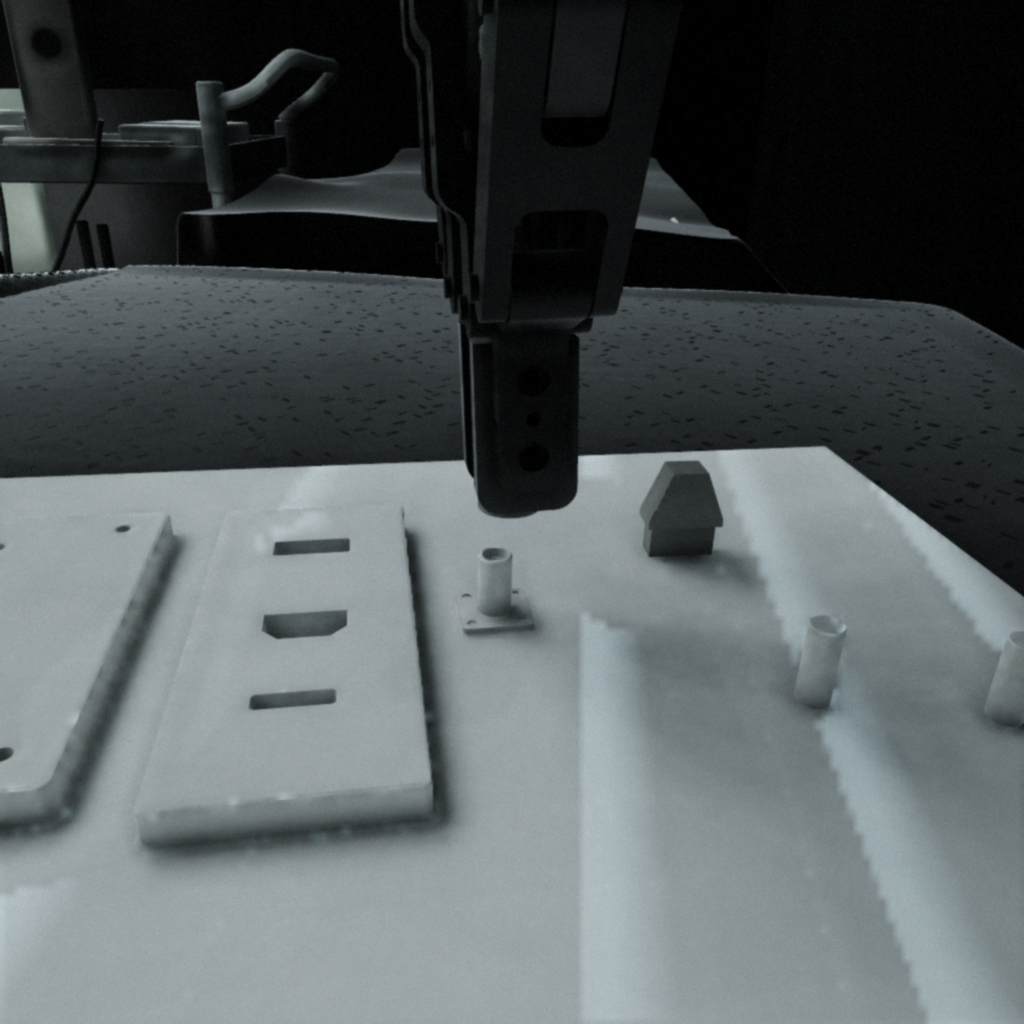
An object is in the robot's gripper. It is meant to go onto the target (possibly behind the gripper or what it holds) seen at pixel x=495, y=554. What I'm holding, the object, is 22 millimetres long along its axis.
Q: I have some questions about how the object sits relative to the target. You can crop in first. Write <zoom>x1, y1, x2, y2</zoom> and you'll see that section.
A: <zoom>460, 480, 560, 580</zoom>
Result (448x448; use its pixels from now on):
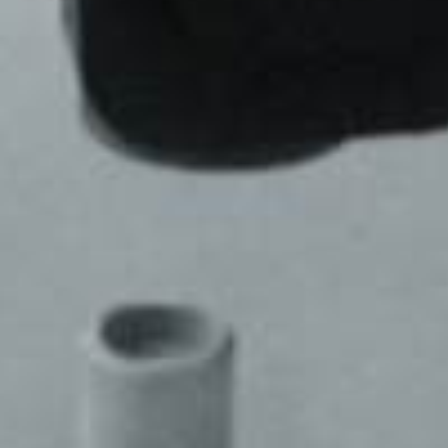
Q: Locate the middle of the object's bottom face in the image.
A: (221, 122)
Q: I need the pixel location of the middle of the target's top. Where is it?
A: (157, 331)
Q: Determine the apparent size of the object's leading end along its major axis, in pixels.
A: 284 px
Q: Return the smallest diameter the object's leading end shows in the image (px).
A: 103 px
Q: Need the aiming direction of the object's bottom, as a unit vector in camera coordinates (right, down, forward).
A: [-0.01, 0.93, 0.37]
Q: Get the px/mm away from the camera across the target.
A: 8.9
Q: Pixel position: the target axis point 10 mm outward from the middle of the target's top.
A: (160, 164)
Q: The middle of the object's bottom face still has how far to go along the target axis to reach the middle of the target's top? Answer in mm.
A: 12.6 mm
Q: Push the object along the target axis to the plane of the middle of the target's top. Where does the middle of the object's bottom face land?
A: (216, 334)
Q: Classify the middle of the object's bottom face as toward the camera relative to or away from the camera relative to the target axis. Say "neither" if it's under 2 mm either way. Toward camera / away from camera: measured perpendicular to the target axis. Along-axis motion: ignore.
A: neither
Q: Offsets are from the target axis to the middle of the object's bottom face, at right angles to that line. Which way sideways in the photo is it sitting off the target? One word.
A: right
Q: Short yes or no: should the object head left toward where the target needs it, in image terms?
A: Yes
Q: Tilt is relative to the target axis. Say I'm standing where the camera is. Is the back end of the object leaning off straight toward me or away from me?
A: Away
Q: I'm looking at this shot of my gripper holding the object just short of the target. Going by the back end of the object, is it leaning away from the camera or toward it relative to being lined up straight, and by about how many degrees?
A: Away from the camera, 4°
